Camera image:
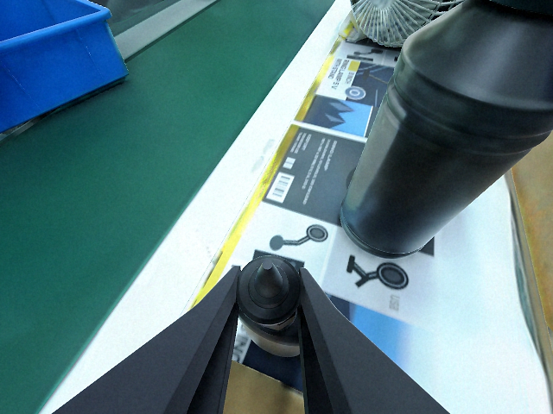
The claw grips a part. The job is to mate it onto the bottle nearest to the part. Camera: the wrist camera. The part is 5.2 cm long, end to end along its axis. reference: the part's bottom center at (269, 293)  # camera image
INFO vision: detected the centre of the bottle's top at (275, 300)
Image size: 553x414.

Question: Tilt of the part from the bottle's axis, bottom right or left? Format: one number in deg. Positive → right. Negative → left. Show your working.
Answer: Bottom at (269, 293)
50 mm back along its center line: (267, 266)
If it were straight, that would be at (266, 241)
The difference has a component of 1.1 px right
At about 3.74 px/mm, that's 1.1 / 3.74 = 0.3 mm
Its top leans asin(0.3 / 50) = 0° that way
Answer: 0

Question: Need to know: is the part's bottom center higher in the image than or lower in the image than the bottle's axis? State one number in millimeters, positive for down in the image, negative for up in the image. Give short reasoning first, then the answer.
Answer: Bottom at (269, 293), bottle at (275, 300)
Gap along the axis ≈ 5.0 mm
Pushed straight on, it lands at (269, 296)
Its miss has a component of 4.3 px up in the image
Scale that way ≈ 2.26 px/mm
Offset = 4.3 / 2.26 = 1.9 mm
Answer: -1.9

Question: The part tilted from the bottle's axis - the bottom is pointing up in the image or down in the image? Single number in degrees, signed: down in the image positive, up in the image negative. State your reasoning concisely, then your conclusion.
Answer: Bottom at (269, 293)
50 mm back along its center line: (267, 266)
If it were straight, that would be at (266, 241)
The difference has a component of 24.4 px down in the image
At about 3.46 px/mm, that's 24.4 / 3.46 = 7.1 mm
Its top leans asin(7.1 / 50) = 8° that way, so its bottom points up in the image
Answer: -8

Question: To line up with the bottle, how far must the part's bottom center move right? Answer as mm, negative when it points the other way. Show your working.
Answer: Bottom at (269, 293), bottle at (275, 300)
Gap along the axis ≈ 5.0 mm
Pushed straight on, it lands at (269, 296)
Its miss has a component of 6.4 px left
Scale that way ≈ 2.2 px/mm
Offset = 6.4 / 2.2 = 2.9 mm
Answer: 2.9

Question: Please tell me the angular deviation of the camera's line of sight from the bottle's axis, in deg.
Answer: 14
